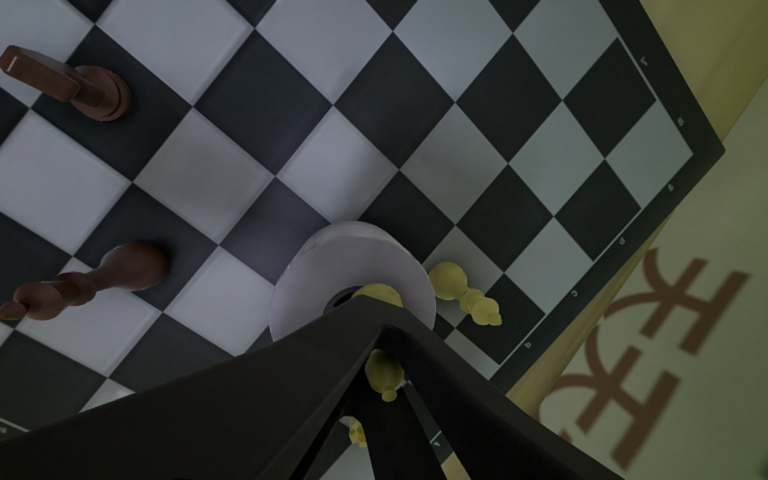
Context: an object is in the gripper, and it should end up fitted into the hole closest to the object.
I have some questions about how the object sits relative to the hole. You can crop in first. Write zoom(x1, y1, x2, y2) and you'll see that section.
zoom(290, 220, 480, 410)
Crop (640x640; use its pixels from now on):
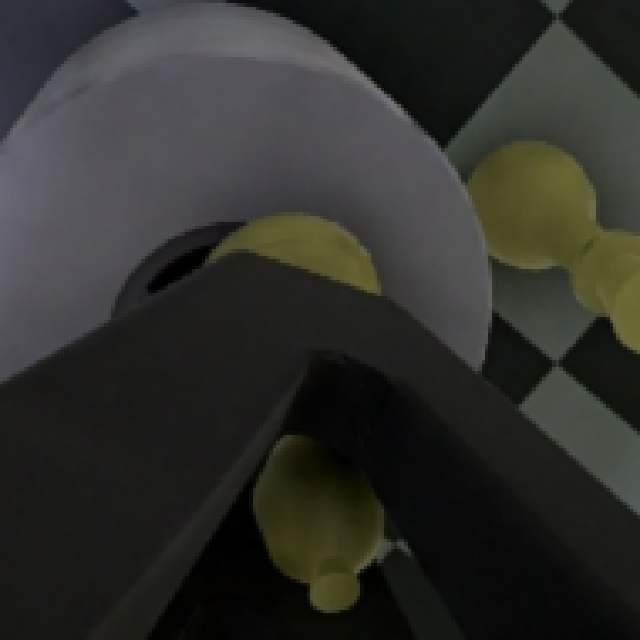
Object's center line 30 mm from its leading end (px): (312, 569)
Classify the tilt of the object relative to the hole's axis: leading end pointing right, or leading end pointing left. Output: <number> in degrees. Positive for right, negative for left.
4.7
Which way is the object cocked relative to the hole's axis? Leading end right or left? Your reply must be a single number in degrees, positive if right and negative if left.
4.7
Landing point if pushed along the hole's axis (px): (282, 287)
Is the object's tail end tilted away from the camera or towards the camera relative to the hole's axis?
Away
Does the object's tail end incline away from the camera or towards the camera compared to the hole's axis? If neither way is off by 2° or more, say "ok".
Away
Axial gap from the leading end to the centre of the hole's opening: 1.5 mm
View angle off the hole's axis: 27.3°
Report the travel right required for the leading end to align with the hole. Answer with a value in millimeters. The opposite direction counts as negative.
-5.9
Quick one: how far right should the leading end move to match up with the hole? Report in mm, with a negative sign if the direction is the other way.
-5.9
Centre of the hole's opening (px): (224, 328)
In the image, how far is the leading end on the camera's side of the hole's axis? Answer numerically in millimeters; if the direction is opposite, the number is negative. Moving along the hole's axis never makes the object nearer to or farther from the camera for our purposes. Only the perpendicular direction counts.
2.8
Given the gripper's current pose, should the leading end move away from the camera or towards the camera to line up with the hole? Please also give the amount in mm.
Away, 2.8 mm
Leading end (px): (284, 294)
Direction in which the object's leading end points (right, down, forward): [-0.09, -0.28, 0.96]
